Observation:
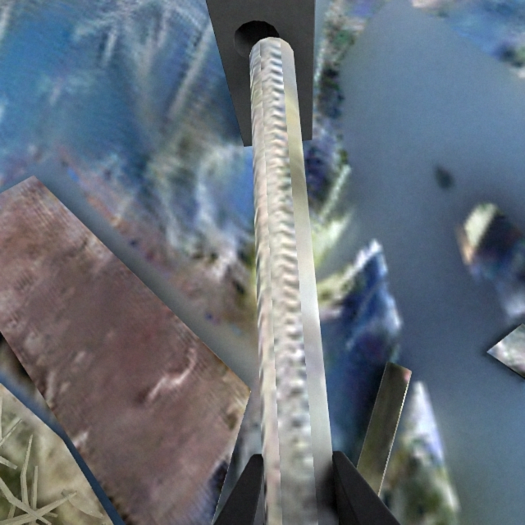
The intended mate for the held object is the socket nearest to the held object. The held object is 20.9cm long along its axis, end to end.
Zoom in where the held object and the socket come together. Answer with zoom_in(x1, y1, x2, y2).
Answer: zoom_in(130, 0, 360, 230)
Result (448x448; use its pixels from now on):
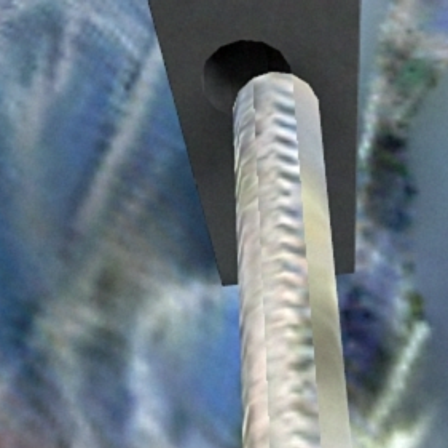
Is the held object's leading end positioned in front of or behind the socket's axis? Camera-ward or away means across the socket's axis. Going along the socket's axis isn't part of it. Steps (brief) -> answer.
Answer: Leading end at [276, 112], socket at [246, 81]
Gap along the axis ≈ 7.2 mm
Pushed straight in, it lands at [274, 85]
Its miss has a component of 6.2 px away from the viewer
Scale that way ≈ 4.0 px/mm
Offset = 6.2 / 4.0 = 1.6 mm
Answer: behind
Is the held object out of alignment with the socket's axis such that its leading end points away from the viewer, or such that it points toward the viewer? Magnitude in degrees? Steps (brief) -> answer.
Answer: Leading end at [276, 112]
50 mm back along its center line: [287, 303]
If it were straight, that would be at [289, 322]
The difference has a component of 16.9 px toward the viewer
At about 2.99 px/mm, that's 16.9 / 2.99 = 5.7 mm
Its tail end leans asin(5.7 / 50) = 7° that way, so its leading end points away from the viewer
Answer: away, 7 degrees
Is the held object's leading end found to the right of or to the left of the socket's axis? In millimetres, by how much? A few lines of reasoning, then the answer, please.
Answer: Leading end at [276, 112], socket at [246, 81]
Gap along the axis ≈ 7.2 mm
Pushed straight in, it lands at [274, 85]
Its miss has a component of 27.7 px to the right
Scale that way ≈ 4.74 px/mm
Offset = 27.7 / 4.74 = 5.8 mm
Answer: right, 5.8 mm
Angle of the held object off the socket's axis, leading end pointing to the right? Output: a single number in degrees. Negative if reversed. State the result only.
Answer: 0
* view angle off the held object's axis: 38 degrees
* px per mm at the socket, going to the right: 4.8
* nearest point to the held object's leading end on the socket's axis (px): [247, 108]
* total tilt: 6 degrees
